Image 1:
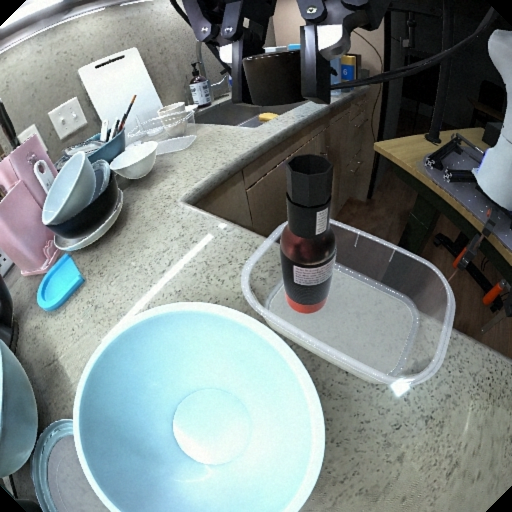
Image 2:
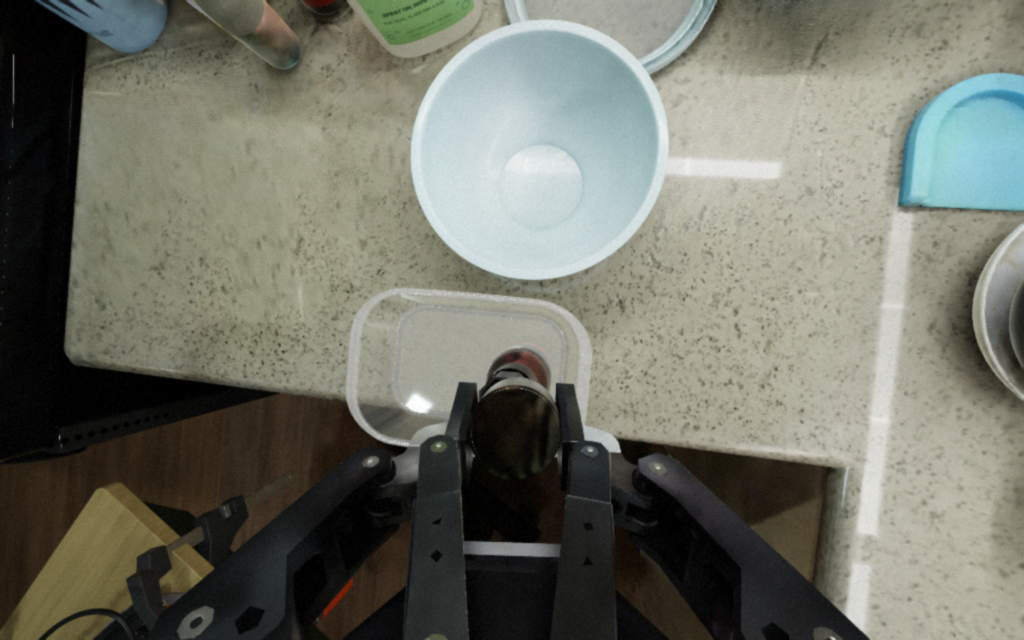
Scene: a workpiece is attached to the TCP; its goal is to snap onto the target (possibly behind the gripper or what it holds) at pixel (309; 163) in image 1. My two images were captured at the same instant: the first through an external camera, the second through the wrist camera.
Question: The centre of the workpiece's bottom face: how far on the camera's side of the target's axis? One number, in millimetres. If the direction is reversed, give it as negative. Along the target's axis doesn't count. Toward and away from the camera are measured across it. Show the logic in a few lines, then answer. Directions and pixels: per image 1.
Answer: Image 1: leading end at (284, 97), target at (309, 163)
Image 2: leading end at (517, 418), target at (503, 402)
Let g be the gap along the axis, d the offset away from image 1's camera, and s the offset to the right in image 1
s ≈ -12.0 mm
In image 1 it looks 36.7 mm out along the axis: 0.88 g + 0.48 d + 0.02 s = 36.7
In image 2 it looks 8.2 mm across the axis (right is positive): 0.84 d - 0.54 s = 8.2
Solving: g = 40.9 mm, d = 2.0 mm
Final answer: -2.0
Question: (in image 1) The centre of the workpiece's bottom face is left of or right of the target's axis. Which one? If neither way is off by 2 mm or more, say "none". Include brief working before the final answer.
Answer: Leading end at (284, 97), target at (309, 163)
Gap along the axis ≈ 40.9 mm
Pushed straight on, it lands at (289, 162)
Its miss has a component of 19.8 px left
Scale that way ≈ 1.65 px/mm
Offset = 19.8 / 1.65 = 12.0 mm
Final answer: Left
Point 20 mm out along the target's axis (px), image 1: (308, 133)
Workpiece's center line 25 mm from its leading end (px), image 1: (275, 53)
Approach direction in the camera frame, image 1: [0.13, 0.63, 0.76]
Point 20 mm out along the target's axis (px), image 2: (497, 412)
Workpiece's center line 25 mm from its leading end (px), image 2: (515, 433)
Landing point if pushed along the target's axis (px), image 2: (526, 397)
